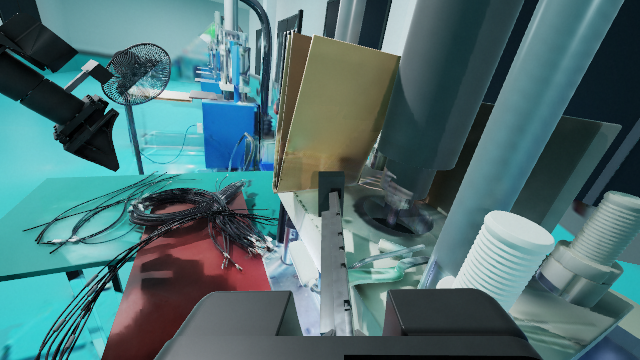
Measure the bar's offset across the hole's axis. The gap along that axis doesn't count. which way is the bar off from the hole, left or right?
left
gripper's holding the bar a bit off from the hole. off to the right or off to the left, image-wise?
to the left
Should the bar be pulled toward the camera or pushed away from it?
pushed
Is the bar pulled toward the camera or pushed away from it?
pulled
